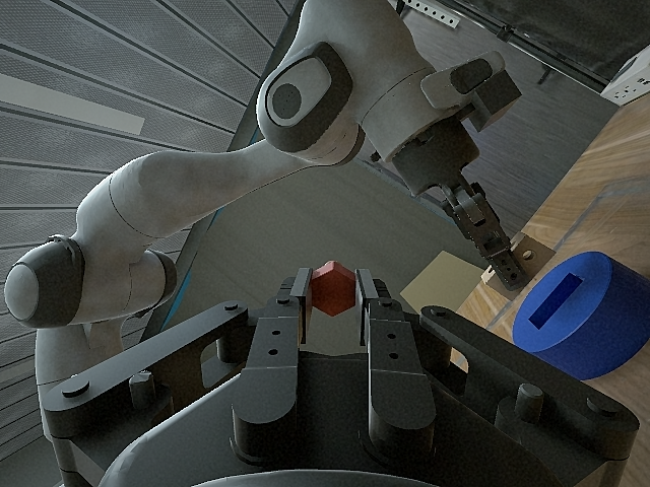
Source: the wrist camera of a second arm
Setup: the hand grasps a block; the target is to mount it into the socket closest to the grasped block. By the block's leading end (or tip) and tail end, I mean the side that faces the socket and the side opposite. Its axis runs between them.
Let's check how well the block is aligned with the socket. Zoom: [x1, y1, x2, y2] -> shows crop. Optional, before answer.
[480, 200, 650, 370]
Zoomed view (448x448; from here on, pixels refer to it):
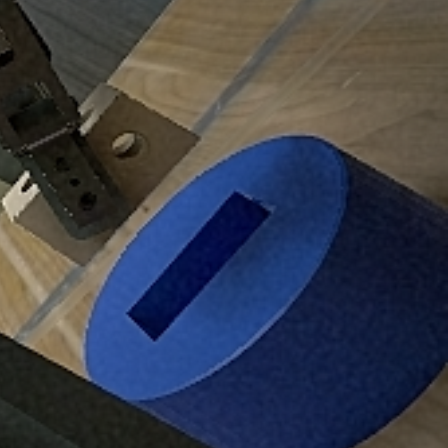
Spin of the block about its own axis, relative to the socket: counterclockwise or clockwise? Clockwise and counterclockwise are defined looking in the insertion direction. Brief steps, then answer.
Across its leading end, its midline runs from [75, 255] to [188, 130]
Matched to the socket, that would run from [77, 257] to [185, 129]
So it's rolled about 5° clockwise
Answer: Clockwise
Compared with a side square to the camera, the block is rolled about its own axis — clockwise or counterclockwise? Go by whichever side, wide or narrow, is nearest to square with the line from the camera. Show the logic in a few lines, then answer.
Across its leading end, its midline runs from [75, 255] to [188, 130]
Square to the camera, that would run from [76, 257] to [185, 129]
So it's rolled about 4° clockwise
Answer: Clockwise
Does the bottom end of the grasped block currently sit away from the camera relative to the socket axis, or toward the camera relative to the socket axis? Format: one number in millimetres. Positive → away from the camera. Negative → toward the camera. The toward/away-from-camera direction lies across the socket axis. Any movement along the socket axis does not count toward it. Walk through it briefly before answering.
Leading end at [129, 195], socket at [195, 264]
Gap along the axis ≈ 37.0 mm
Pushed straight in, it lands at [224, 252]
Its miss has a component of 13.3 px toward the camera
Scale that way ≈ 1.34 px/mm
Offset = 13.3 / 1.34 = 9.9 mm
Answer: -9.9
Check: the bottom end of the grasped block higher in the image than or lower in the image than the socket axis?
Higher
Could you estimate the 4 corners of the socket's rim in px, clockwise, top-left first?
[234, 190], [276, 207], [154, 342], [126, 314]
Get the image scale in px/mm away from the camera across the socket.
1.3
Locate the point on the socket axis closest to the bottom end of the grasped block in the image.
[105, 208]
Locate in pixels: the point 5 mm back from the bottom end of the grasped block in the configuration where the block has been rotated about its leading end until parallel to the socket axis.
[117, 187]
